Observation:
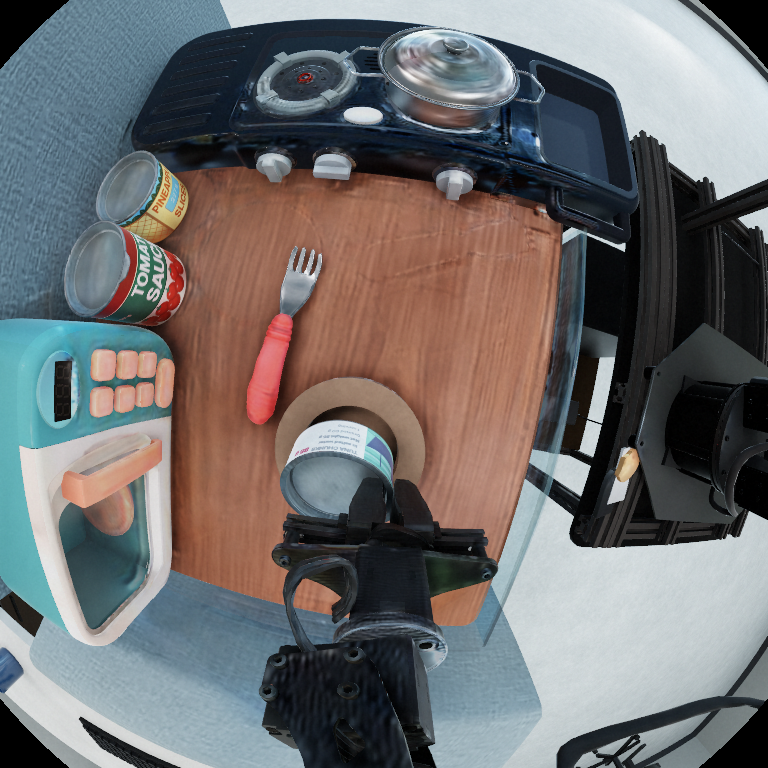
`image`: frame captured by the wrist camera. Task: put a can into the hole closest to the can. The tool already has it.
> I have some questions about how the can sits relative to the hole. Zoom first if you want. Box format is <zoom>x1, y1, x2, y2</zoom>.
<zoom>280, 350, 460, 530</zoom>
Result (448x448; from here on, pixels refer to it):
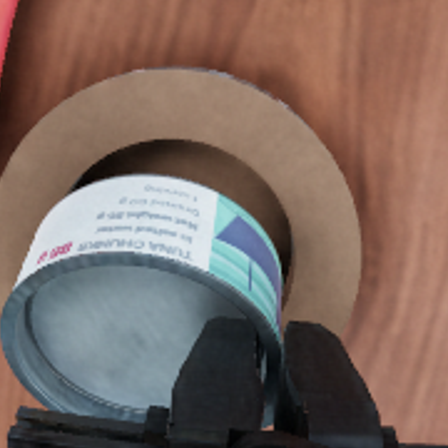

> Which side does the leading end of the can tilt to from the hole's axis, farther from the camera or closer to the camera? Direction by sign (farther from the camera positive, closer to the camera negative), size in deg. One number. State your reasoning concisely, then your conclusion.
Leading end at (156, 273)
30 mm back along its center line: (139, 356)
If it were straight, that would be at (144, 309)
The difference has a component of 51.0 px farther from the camera
At about 3.99 px/mm, that's 51.0 / 3.99 = 12.8 mm
Its back end leans asin(12.8 / 30) = 25° that way, so its leading end points closer to the camera
Answer: -25

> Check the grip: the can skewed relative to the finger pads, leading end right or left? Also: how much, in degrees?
right, 1 degree
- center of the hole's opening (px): (171, 260)
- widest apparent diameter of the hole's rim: 247 px
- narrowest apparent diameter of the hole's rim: 234 px
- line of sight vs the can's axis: 42 degrees
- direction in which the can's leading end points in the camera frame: [0.04, -0.48, 0.88]
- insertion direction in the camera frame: [-0.03, -0.06, 1.00]

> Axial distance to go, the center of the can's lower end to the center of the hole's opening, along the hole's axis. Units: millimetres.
Can't tell exactly from this far: roughly 5 to 30 mm. A closer look would help.
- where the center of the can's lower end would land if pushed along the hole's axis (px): (161, 259)
